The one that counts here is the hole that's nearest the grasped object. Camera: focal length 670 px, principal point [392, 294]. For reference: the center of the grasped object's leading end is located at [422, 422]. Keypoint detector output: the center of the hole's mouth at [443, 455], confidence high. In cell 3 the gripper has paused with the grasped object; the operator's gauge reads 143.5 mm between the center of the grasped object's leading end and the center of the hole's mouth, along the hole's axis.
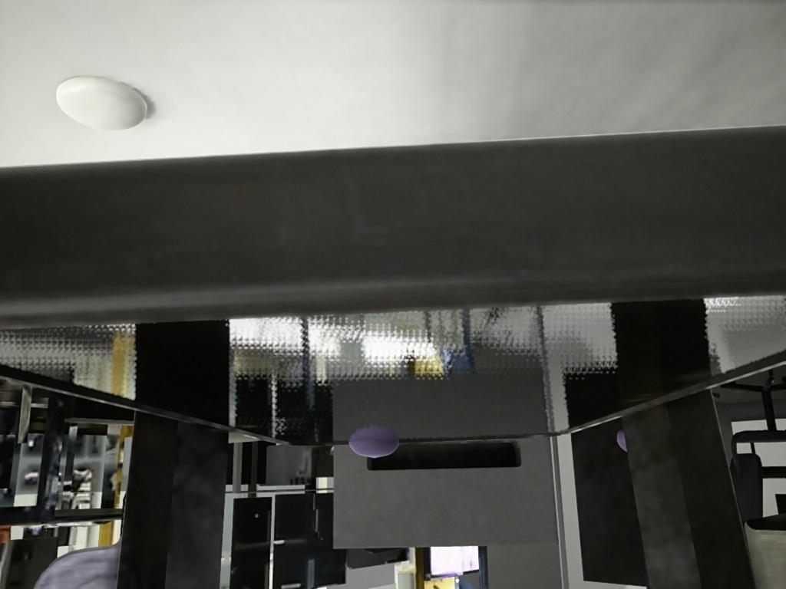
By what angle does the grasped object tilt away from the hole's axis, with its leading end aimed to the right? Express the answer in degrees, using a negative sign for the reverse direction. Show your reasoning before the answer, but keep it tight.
Leading end at [422, 422]
50 mm back along its center line: [420, 399]
If it were straight, that would be at [416, 400]
The difference has a component of 4.3 px to the right
At about 5.68 px/mm, that's 4.3 / 5.68 = 0.8 mm
Its rear end leans asin(0.8 / 50) = 1° that way, so its leading end points to the left
Final answer: -1

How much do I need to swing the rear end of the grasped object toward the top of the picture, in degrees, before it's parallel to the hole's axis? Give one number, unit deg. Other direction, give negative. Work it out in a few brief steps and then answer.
Leading end at [422, 422]
50 mm back along its center line: [420, 399]
If it were straight, that would be at [416, 400]
The difference has a component of 0.3 px toward the top of the picture
At about 5.71 px/mm, that's 0.3 / 5.71 = 0.1 mm
Its rear end leans asin(0.1 / 50) = 0° that way
Final answer: 0

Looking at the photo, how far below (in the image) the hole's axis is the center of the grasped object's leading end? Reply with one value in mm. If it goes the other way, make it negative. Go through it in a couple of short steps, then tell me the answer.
Leading end at [422, 422], hole at [443, 455]
Gap along the axis ≈ 143.5 mm
Pushed straight in, it lands at [430, 447]
Its miss has a component of 7.2 px toward the top of the picture
Scale that way ≈ 2.26 px/mm
Offset = 7.2 / 2.26 = 3.2 mm
Final answer: -3.2
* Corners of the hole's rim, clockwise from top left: [366, 443], [519, 439], [521, 466], [366, 470]
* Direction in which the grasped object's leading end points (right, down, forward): [0.05, 0.27, 0.96]
